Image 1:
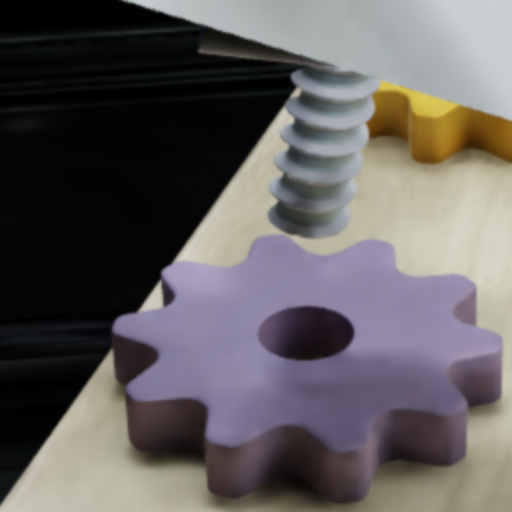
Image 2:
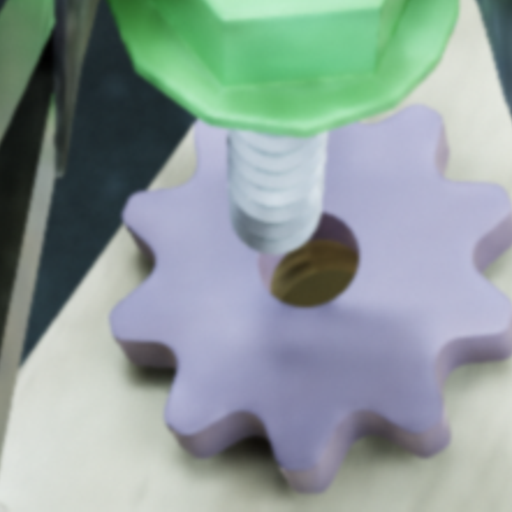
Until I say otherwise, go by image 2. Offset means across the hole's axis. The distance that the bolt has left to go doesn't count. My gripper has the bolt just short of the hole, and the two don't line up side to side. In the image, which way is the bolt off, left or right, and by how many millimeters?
Left, 1.8 mm
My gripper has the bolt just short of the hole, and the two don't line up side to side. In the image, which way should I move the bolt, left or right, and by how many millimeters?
Right, 1.8 mm
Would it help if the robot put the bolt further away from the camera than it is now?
Yes
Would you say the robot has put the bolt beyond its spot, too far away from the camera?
No
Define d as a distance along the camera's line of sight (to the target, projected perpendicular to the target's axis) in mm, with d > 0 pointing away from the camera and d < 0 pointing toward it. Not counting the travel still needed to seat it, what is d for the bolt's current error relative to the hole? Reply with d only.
-3.6
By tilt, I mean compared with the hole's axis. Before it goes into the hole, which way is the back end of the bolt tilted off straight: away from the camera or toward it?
The back end is tilted 5° toward the camera.
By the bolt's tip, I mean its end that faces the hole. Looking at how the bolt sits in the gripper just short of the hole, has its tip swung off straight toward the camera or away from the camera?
Its tip has swung 5° away from the camera.
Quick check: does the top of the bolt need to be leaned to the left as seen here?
Yes.
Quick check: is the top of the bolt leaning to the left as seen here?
No.
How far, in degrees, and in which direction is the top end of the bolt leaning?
11° to the right
